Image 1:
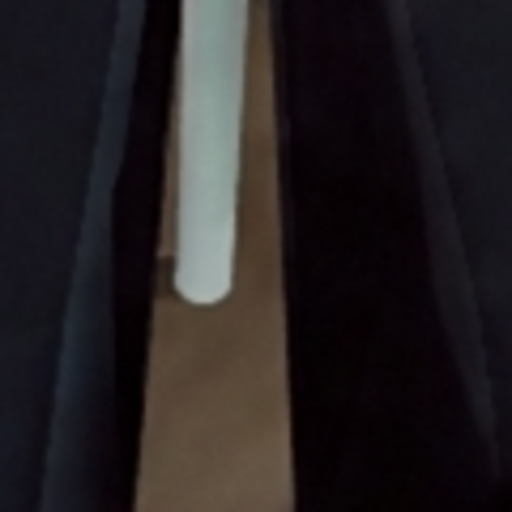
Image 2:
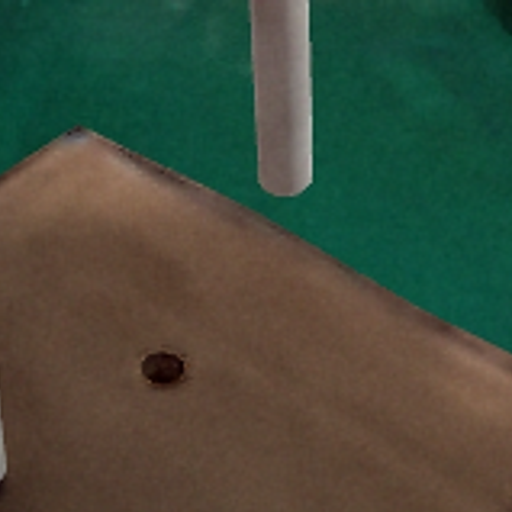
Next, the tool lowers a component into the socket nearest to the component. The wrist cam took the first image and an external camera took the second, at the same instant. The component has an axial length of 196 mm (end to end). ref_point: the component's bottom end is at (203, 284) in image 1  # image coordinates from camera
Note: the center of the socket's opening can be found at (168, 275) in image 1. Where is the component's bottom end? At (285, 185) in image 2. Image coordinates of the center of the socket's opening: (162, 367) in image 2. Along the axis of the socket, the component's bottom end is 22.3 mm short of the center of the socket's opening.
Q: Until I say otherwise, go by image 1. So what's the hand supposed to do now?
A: Swing the component's back end 8° closer to the camera, pivoting on its leading end. Move the component 3.2 mm left and 9.8 mm farther from the camera. Then guide it straight in.

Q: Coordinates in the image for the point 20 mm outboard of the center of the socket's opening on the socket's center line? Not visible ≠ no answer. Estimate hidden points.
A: (169, 198)

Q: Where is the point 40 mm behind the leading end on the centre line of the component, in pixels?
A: (214, 33)

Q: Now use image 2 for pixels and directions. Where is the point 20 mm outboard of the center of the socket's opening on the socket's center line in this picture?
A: (171, 214)

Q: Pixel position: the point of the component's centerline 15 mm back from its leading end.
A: (280, 38)

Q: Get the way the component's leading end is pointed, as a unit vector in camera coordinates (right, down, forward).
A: [0.16, 0.67, 0.72]

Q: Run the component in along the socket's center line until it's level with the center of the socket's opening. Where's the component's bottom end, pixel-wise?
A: (262, 359)

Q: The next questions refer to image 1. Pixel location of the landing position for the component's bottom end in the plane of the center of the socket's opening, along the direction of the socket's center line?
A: (199, 362)
